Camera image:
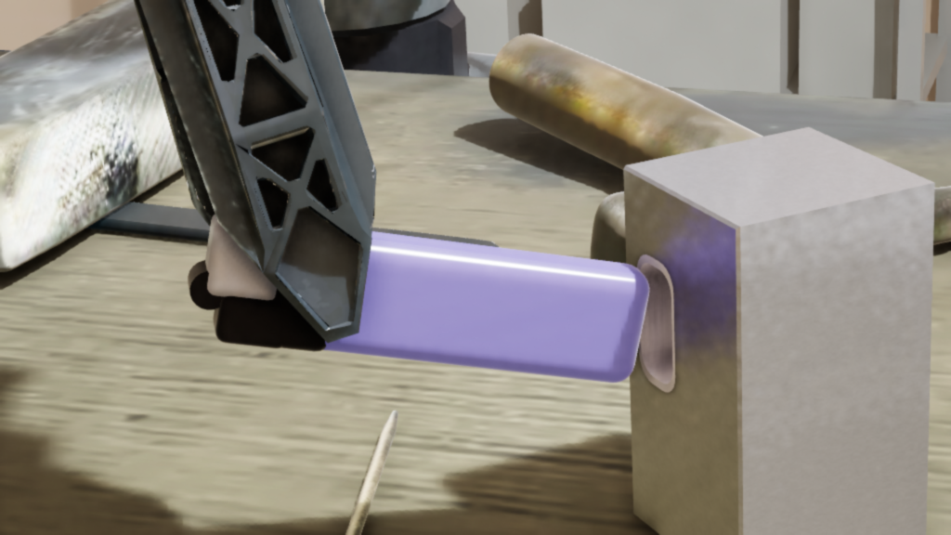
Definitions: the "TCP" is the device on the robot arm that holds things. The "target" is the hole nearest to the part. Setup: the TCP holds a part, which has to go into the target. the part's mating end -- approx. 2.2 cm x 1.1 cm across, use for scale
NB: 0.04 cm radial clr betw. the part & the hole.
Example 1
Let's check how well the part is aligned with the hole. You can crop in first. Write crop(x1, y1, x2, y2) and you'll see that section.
crop(300, 65, 770, 535)
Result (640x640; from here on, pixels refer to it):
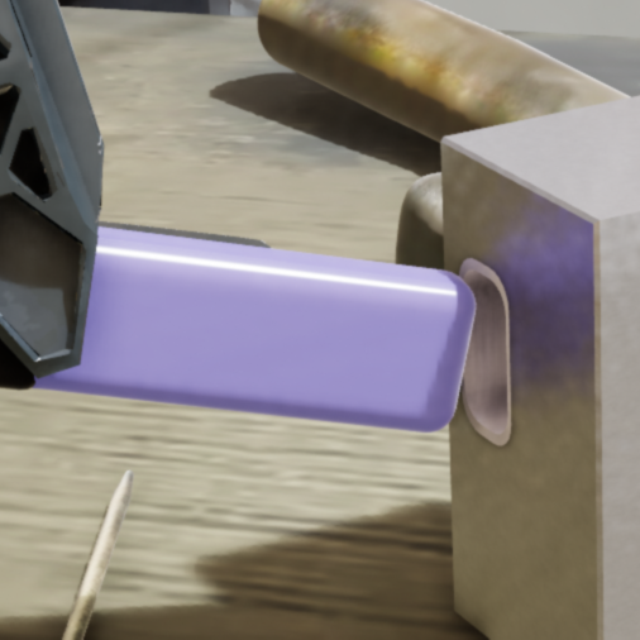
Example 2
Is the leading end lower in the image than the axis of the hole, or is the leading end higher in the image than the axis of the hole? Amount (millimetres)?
Higher, 0.4 mm
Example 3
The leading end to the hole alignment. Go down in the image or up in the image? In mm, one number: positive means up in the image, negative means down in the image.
-0.4
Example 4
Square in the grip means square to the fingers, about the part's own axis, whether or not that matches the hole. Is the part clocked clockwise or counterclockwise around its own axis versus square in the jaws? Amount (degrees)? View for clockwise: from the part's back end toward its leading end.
Clockwise, 7°
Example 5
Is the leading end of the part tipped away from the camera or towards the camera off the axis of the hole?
Towards
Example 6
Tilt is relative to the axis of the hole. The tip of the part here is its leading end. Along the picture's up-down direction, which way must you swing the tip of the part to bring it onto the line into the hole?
Upward
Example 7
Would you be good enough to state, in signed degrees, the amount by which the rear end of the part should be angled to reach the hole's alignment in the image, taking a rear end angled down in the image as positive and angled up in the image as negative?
+20°
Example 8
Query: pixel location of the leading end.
[462, 355]
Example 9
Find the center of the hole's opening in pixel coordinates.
[484, 352]
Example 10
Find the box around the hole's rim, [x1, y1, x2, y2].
[462, 269, 507, 434]
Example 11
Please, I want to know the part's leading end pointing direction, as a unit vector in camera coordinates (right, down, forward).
[0.97, 0.12, 0.21]
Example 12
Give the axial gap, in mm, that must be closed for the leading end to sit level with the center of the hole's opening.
3.9 mm
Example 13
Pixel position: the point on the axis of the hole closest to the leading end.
[460, 358]
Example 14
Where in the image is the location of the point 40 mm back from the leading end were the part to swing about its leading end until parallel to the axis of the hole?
[196, 419]
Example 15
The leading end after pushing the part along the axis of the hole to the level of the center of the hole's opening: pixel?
[486, 349]
